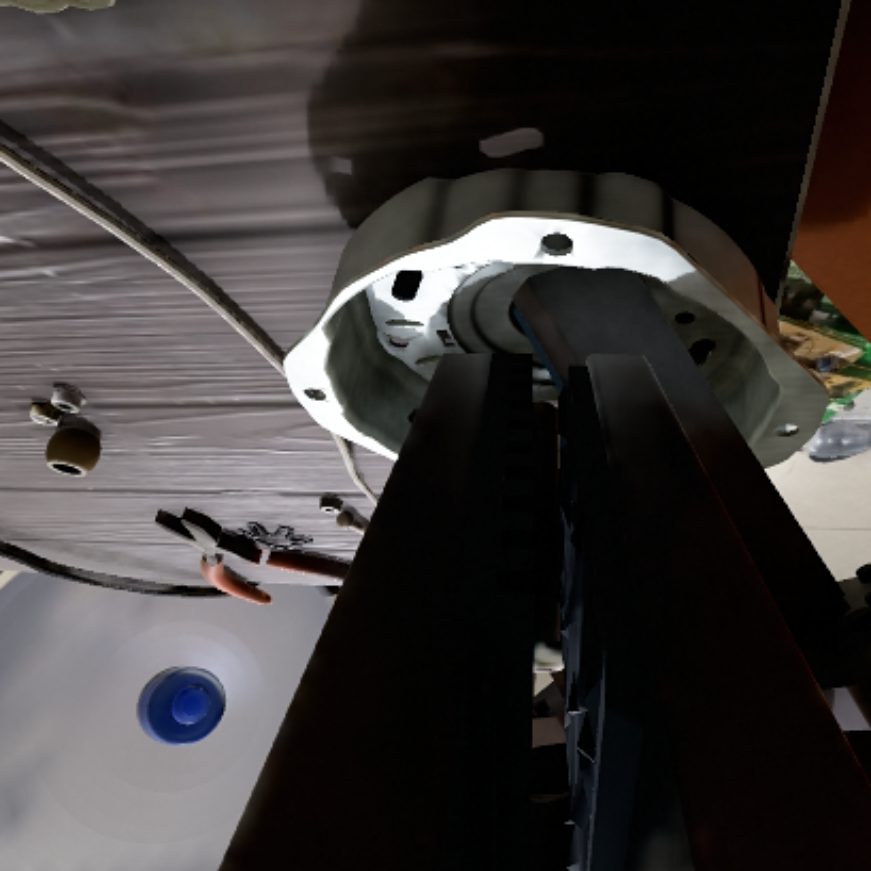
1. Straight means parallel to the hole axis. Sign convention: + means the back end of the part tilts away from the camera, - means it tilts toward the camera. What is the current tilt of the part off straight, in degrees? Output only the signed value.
+5

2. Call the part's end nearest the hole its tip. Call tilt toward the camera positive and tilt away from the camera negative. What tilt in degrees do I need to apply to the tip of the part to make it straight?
-5°

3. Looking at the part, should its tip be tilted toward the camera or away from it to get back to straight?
away

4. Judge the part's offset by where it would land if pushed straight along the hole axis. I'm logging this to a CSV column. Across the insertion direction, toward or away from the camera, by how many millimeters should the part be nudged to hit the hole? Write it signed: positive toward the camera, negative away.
-1.9

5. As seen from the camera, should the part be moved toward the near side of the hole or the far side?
far

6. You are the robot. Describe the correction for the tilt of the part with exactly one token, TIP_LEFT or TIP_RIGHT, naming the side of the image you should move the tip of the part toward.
TIP_RIGHT
